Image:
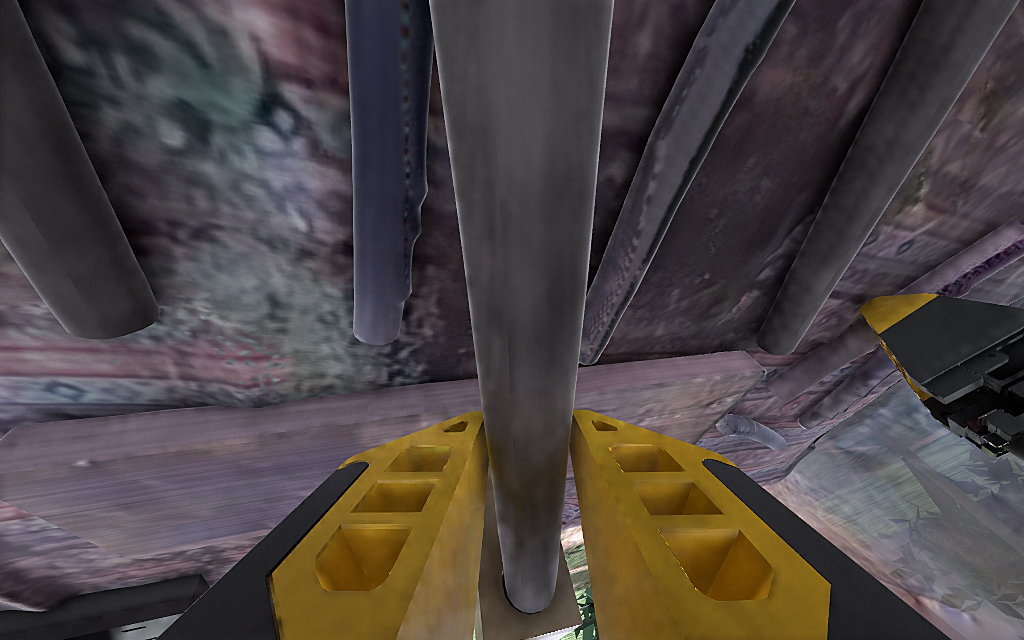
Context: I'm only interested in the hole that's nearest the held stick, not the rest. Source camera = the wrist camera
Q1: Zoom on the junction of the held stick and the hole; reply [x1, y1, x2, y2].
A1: [460, 460, 640, 640]
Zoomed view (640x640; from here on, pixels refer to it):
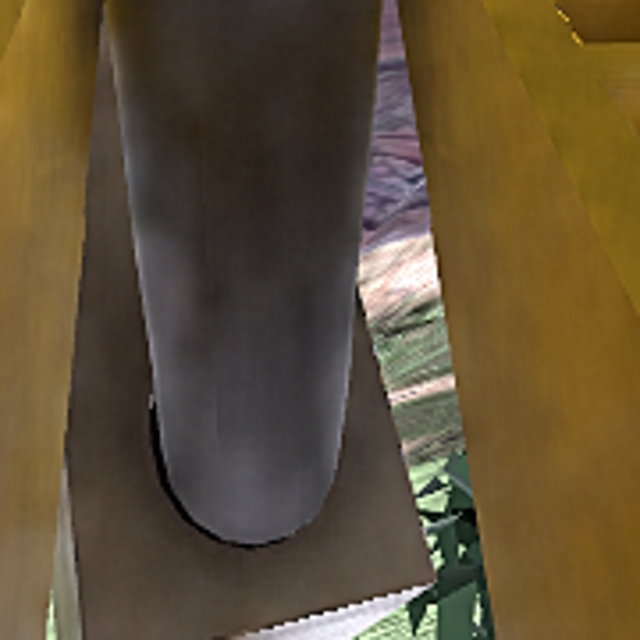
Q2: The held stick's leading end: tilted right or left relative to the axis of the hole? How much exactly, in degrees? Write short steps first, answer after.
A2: Leading end at (249, 427)
50 mm back along its center line: (246, 240)
If it were straight, that would be at (326, 299)
The difference has a component of 74.6 px left
At about 9.7 px/mm, that's 74.6 / 9.7 = 7.7 mm
Its rear end leans asin(7.7 / 50) = 9° that way, so its leading end points right
=> 9° right
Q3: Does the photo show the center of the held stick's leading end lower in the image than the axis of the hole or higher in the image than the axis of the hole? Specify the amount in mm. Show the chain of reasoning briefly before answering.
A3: Leading end at (249, 427), hole at (243, 423)
Gap along the axis ≈ 6.2 mm
Pushed straight in, it lands at (242, 439)
Its miss has a component of 15.9 px down in the image
Scale that way ≈ 9.67 px/mm
Offset = 15.9 / 9.67 = 1.6 mm
=> 1.6 mm lower
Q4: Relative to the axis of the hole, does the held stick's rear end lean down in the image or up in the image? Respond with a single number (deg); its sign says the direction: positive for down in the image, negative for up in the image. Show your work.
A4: Leading end at (249, 427)
50 mm back along its center line: (246, 240)
If it were straight, that would be at (326, 299)
The difference has a component of 58.8 px up in the image
At about 11.45 px/mm, that's 58.8 / 11.45 = 5.1 mm
Its rear end leans asin(5.1 / 50) = 6° that way, so its leading end points down in the image
=> -6
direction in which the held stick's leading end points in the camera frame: [0.04, 0.84, 0.54]
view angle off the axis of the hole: 15°
